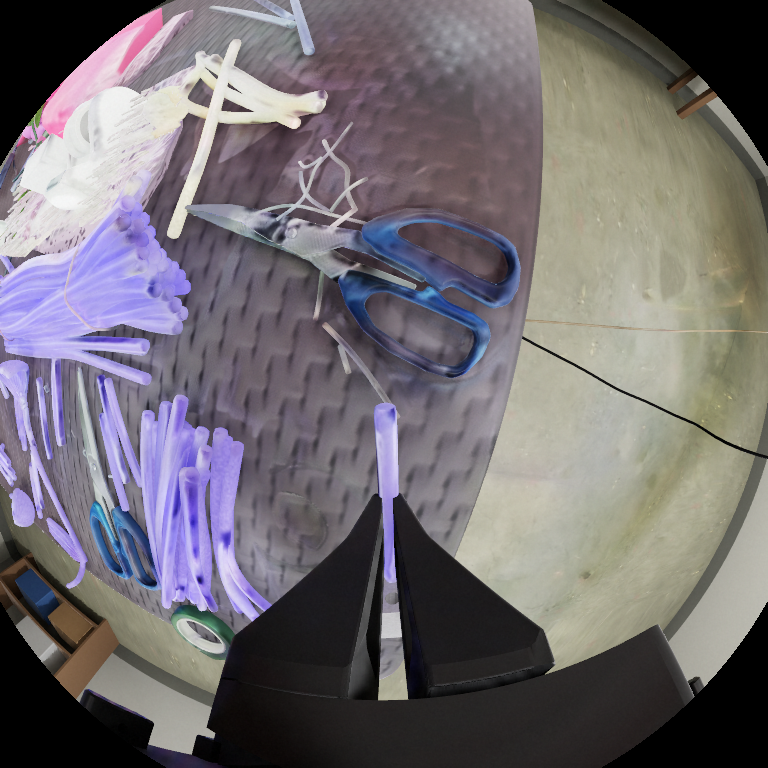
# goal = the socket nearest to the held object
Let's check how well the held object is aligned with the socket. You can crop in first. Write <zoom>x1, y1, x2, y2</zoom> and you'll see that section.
<zoom>330, 520, 460, 650</zoom>
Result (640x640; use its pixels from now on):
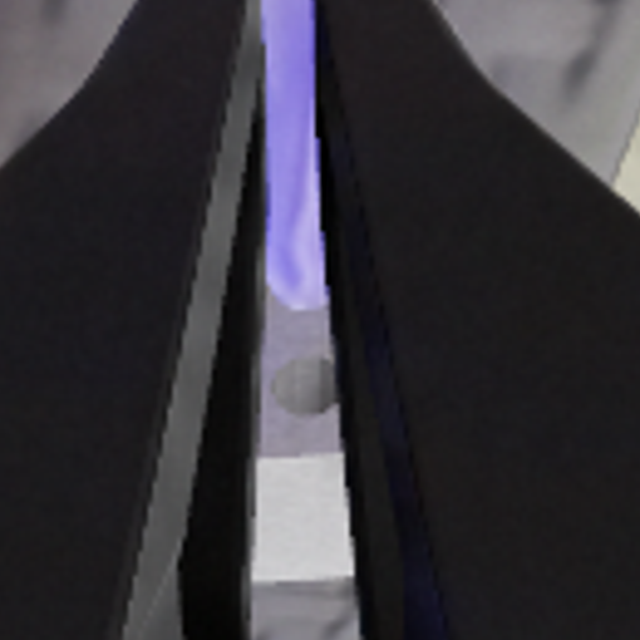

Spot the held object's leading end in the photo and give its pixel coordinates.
[305, 290]

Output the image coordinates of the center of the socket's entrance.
[309, 385]

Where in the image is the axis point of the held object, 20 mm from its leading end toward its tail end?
[299, 146]

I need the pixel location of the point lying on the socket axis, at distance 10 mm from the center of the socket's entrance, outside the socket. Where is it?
[308, 340]

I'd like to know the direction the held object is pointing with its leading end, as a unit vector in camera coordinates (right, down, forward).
[0.04, 0.96, 0.28]

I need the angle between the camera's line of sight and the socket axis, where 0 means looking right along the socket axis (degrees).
29.2

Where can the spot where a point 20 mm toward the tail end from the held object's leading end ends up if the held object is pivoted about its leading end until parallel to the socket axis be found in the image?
[302, 160]

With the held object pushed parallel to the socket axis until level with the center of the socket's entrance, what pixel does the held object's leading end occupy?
[308, 436]

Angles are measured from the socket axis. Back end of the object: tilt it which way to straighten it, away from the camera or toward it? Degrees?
Toward the camera, 4.3°

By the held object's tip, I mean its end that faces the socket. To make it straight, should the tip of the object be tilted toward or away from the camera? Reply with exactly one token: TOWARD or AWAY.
AWAY

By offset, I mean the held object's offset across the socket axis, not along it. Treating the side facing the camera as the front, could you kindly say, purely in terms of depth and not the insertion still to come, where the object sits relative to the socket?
In front of it

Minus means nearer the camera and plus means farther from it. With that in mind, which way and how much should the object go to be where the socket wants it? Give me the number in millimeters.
+6 mm
